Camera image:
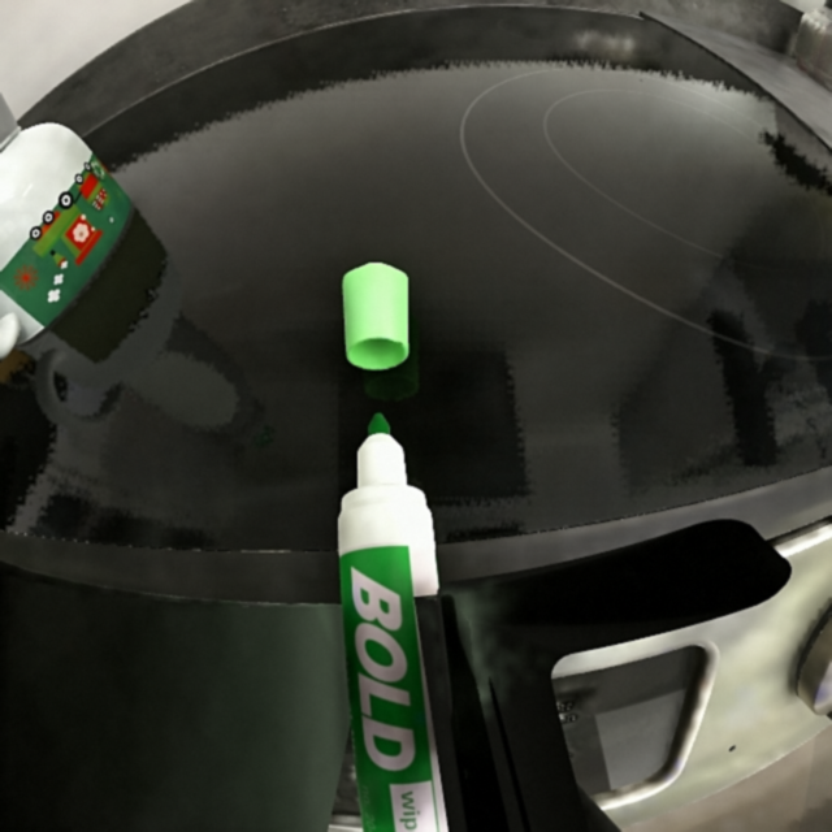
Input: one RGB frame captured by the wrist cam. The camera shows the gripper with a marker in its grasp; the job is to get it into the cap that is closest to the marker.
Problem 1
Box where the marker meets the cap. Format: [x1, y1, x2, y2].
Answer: [240, 240, 590, 590]
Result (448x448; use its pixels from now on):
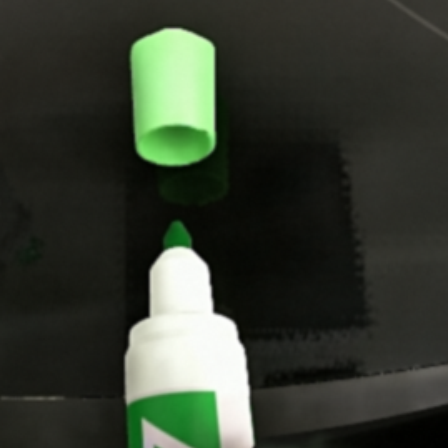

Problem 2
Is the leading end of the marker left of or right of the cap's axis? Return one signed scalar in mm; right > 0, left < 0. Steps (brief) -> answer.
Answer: Leading end at [176, 223], cap at [175, 146]
Gap along the axis ≈ 19.7 mm
Pushed straight in, it lands at [172, 124]
Its miss has a component of 2.1 px left
Scale that way ≈ 5.29 px/mm
Offset = 2.1 / 5.29 = 0.4 mm
So: -0.4

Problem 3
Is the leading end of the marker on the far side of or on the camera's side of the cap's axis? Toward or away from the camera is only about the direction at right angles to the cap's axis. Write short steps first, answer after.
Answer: Leading end at [176, 223], cap at [175, 146]
Gap along the axis ≈ 19.7 mm
Pushed straight in, it lands at [172, 124]
Its miss has a component of 21.7 px towards the camera
Scale that way ≈ 2.89 px/mm
Offset = 21.7 / 2.89 = 7.5 mm
So: Camera's side

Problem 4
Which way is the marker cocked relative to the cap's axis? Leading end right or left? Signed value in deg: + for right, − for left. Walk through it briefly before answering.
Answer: Leading end at [176, 223]
30 mm back along its center line: [188, 403]
If it were straight, that would be at [186, 407]
The difference has a component of 1.7 px right
At about 6.91 px/mm, that's 1.7 / 6.91 = 0.2 mm
Its back end leans asin(0.2 / 30) = 0° that way
So: 0

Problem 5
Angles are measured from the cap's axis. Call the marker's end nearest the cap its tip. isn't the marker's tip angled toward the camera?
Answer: no
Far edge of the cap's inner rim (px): [176, 164]
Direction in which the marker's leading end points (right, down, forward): [-0.10, -0.84, 0.53]
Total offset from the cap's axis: 7.5 mm
